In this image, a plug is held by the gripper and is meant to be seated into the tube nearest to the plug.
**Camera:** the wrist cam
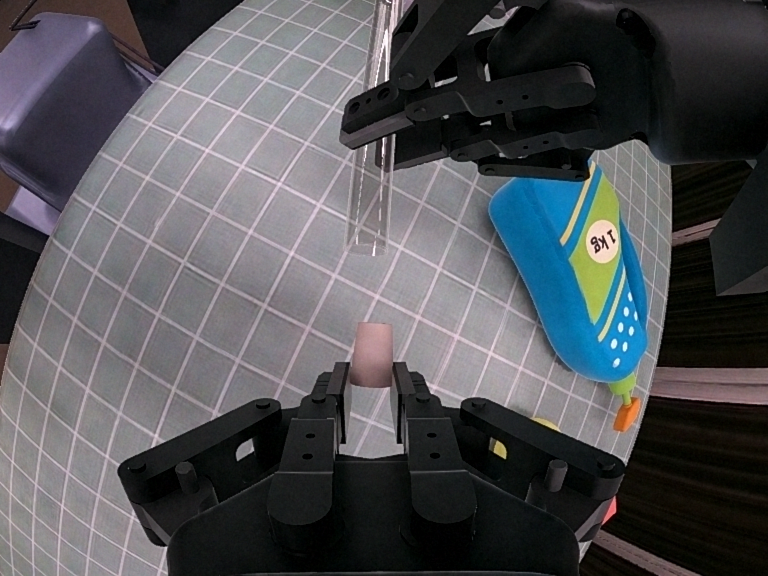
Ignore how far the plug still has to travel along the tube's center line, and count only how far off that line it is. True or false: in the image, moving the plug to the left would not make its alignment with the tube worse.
True
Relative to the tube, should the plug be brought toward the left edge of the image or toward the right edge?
It should be brought toward the left edge.
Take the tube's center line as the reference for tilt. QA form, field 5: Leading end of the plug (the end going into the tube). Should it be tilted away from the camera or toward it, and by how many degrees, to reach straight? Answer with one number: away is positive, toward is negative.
2°
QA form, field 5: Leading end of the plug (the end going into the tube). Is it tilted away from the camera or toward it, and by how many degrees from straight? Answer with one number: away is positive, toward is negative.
-2°
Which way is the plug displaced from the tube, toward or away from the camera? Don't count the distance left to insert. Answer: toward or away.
away
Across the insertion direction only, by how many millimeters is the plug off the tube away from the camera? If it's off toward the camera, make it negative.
+11.4 mm
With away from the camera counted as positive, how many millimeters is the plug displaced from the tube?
11.4 mm
